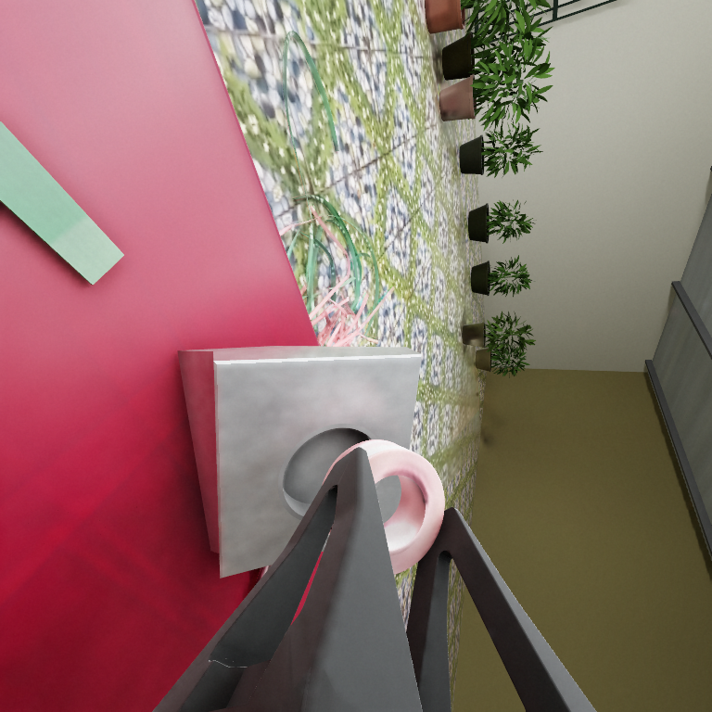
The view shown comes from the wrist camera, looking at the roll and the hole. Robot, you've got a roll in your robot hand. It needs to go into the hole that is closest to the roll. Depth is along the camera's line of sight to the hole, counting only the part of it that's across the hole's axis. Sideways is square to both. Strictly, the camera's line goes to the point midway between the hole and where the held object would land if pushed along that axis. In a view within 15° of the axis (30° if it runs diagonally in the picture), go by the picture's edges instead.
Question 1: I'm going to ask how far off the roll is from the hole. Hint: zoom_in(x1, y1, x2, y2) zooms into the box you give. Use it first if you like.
zoom_in(250, 340, 480, 570)
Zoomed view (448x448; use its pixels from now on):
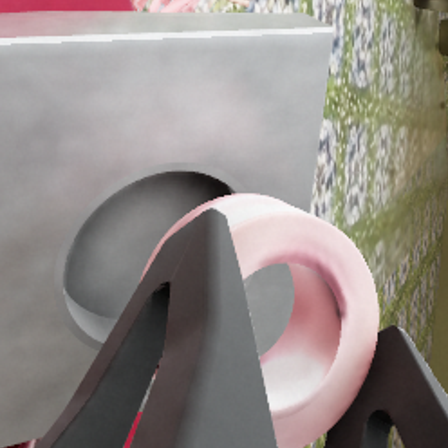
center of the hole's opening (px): (163, 262)
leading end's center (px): (238, 301)
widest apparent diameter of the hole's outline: 206 px
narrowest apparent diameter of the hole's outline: 159 px
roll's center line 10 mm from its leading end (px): (259, 319)
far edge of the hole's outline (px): (204, 325)
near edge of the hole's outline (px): (117, 191)
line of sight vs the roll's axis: 31°
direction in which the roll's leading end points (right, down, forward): [-0.36, 0.03, 0.93]
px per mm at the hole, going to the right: 4.5
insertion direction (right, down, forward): [-0.38, -0.26, 0.89]
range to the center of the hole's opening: 16.4 cm
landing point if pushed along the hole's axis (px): (200, 246)
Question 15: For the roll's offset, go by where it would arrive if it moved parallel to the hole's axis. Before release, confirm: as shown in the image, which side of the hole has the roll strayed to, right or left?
Right
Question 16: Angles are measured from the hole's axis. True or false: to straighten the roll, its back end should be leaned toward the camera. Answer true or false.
false
